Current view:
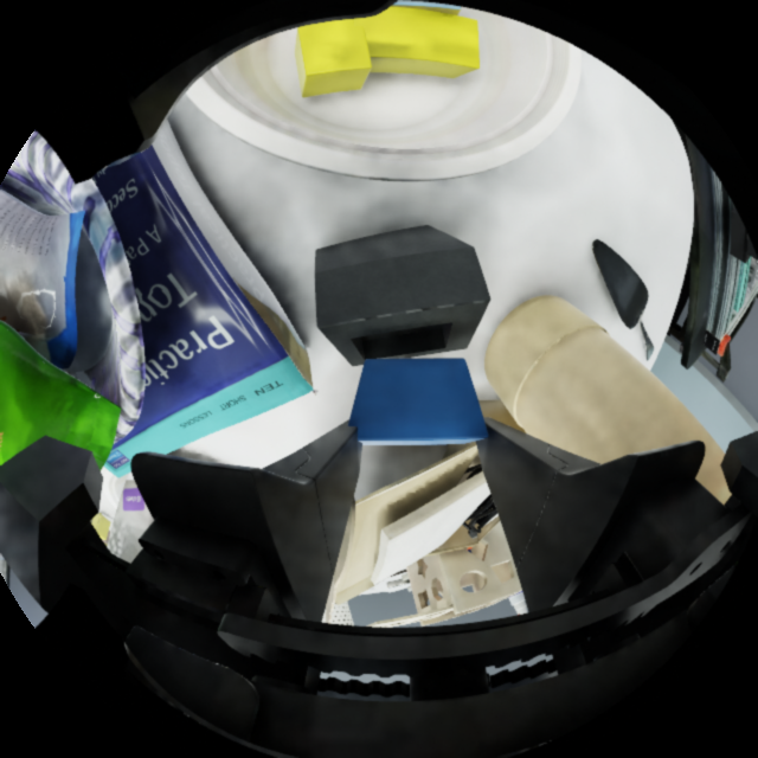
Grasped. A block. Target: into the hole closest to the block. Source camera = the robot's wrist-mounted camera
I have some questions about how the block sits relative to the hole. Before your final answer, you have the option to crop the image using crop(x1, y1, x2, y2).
crop(250, 280, 490, 520)
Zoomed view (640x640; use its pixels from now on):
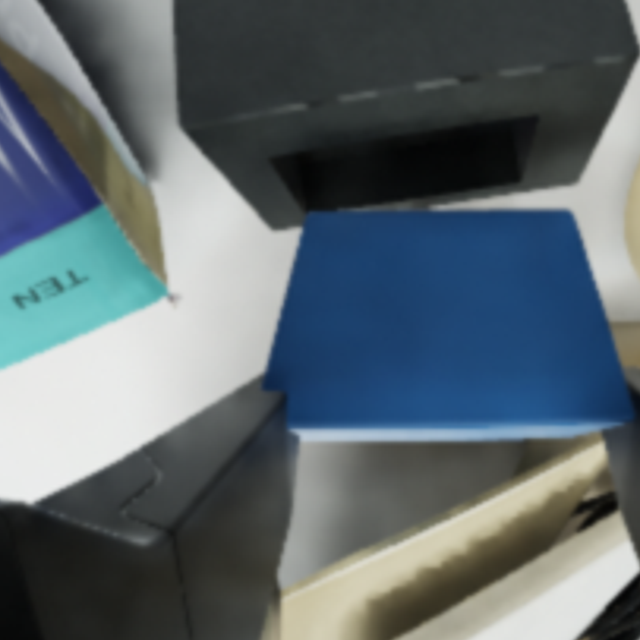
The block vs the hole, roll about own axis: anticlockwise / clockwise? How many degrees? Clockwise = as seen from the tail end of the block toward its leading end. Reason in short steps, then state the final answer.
Across its leading end, its midline runs from (314, 246) to (551, 243)
Matched to the hole, that would run from (315, 249) to (552, 240)
So it's rolled about 5° clockwise
Final answer: Clockwise, 5°
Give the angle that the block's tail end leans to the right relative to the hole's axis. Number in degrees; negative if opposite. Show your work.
Leading end at (433, 244)
20 mm back along its center line: (437, 375)
If it were straight, that would be at (453, 375)
The difference has a component of 16.3 px to the left
At about 6.8 px/mm, that's 16.3 / 6.8 = 2.4 mm
Its tail end leans asin(2.4 / 20) = 7° that way, so its leading end points to the right
Final answer: -7
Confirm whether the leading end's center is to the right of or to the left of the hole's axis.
Right
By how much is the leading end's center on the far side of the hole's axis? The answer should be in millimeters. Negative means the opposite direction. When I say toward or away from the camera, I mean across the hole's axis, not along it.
-11.2
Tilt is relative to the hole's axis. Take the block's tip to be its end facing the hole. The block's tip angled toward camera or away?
away
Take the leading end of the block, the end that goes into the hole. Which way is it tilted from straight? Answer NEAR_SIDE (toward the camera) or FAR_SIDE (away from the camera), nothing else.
FAR_SIDE
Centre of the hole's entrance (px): (409, 171)
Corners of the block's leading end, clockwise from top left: (303, 209), (575, 207), (532, 271), (322, 274)
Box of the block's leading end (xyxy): [303, 207, 575, 274]
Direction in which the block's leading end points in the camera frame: [0.00, -0.96, 0.27]
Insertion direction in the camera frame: [-0.13, -0.97, 0.22]
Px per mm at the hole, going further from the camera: 1.9
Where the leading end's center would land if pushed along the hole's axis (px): (417, 146)
